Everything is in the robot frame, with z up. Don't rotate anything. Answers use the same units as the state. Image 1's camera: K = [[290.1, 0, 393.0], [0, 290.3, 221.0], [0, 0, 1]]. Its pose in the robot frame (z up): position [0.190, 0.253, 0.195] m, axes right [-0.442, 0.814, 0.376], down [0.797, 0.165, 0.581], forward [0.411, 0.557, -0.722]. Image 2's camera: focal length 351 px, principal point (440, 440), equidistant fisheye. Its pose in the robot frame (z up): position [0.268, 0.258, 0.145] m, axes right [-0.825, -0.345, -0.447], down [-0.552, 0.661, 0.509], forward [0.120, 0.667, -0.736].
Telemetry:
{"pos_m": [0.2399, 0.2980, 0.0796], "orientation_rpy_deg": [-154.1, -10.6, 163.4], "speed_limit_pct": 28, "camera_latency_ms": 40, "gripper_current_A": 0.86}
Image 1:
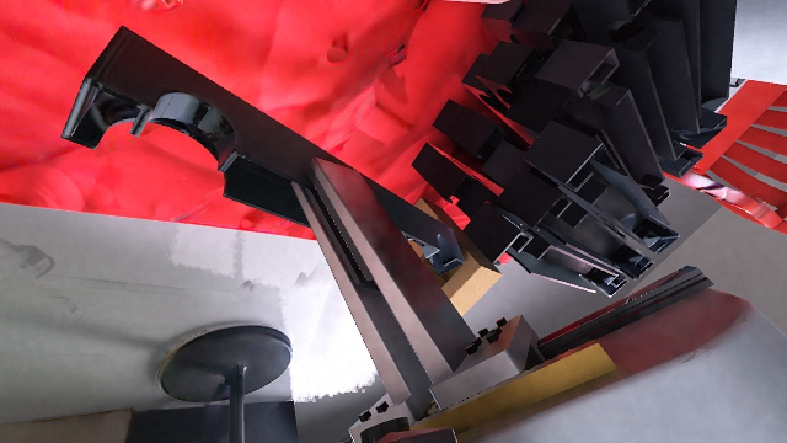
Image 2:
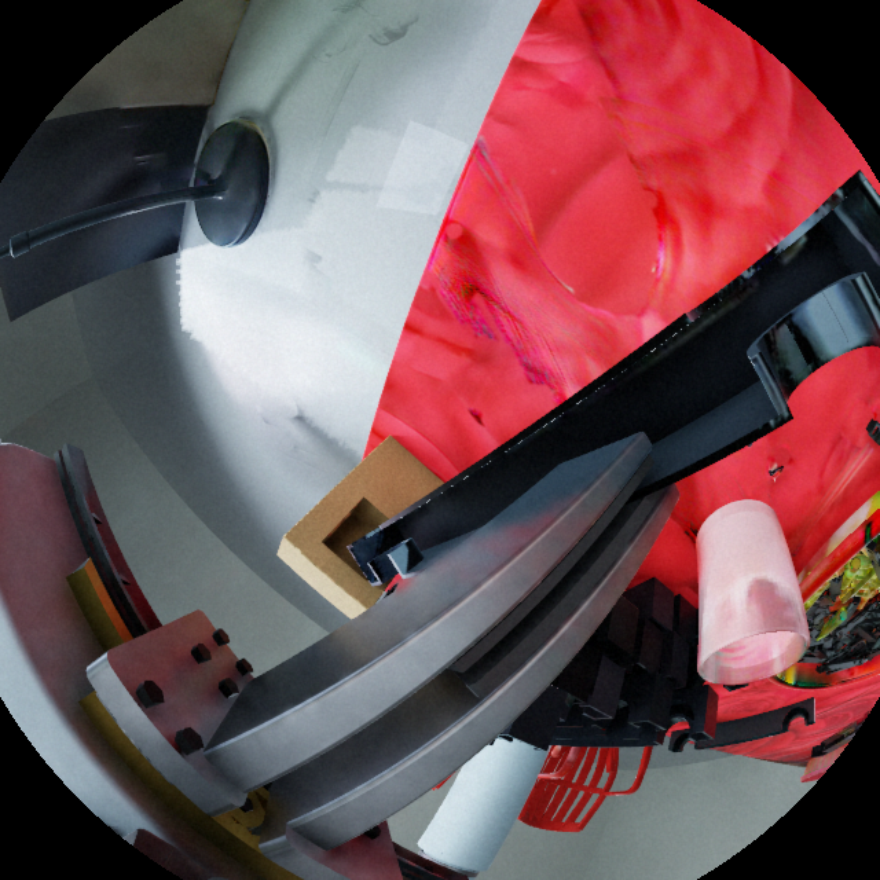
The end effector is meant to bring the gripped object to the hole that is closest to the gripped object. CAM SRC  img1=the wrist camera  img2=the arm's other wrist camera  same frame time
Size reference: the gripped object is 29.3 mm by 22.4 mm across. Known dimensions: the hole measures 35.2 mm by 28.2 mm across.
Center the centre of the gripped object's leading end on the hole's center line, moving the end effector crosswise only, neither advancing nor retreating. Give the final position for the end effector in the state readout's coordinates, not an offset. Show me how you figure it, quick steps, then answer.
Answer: Now at [0.2399, 0.2980, 0.0796]
Move by [0.0110, -0.0020, -0.0012]
x: 0.2399 + 0.0110 = 0.2509
y: 0.2980 - 0.0020 = 0.2960
z: 0.0796 - 0.0012 = 0.0784
Answer: [0.2509, 0.2960, 0.0784]
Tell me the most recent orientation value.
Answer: [-154.1, -10.6, 163.4]
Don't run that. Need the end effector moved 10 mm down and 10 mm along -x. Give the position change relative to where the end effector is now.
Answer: [-0.0100, 0.0000, -0.0100]
